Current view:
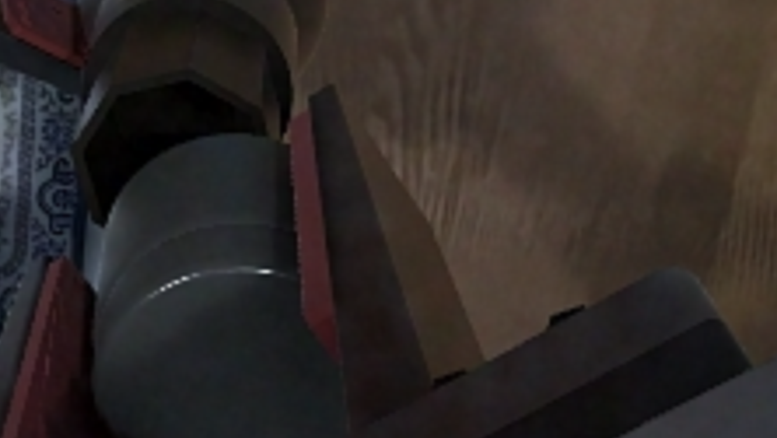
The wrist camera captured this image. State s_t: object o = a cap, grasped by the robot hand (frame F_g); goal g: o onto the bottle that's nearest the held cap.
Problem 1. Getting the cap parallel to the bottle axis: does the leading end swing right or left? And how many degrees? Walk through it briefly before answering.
Leading end at (234, 249)
20 mm back along its center line: (238, 348)
If it were straight, that would be at (229, 339)
The difference has a component of 10.4 px right
At about 9.4 px/mm, that's 10.4 / 9.4 = 1.1 mm
Its tail end leans asin(1.1 / 20) = 3° that way, so its leading end points left
Answer: right, 3 degrees
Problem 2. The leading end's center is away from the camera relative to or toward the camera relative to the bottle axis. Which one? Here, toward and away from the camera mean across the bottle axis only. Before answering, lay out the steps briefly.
Leading end at (234, 249), bottle at (175, 167)
Gap along the axis ≈ 5.8 mm
Pushed straight on, it lands at (235, 227)
Its miss has a component of 54.1 px away from the camera
Scale that way ≈ 7.32 px/mm
Offset = 54.1 / 7.32 = 7.4 mm
Answer: away
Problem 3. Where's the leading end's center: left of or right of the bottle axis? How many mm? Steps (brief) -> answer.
Leading end at (234, 249), bottle at (175, 167)
Gap along the axis ≈ 5.8 mm
Pushed straight on, it lands at (235, 227)
Its miss has a component of 65.9 px right
Scale that way ≈ 8.11 px/mm
Offset = 65.9 / 8.11 = 8.1 mm
Answer: right, 8.1 mm
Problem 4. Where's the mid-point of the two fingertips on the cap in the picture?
(228, 252)
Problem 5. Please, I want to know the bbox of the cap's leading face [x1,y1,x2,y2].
[105, 134, 362, 356]
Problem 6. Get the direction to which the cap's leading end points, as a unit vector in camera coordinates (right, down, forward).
[-0.05, -0.42, 0.91]
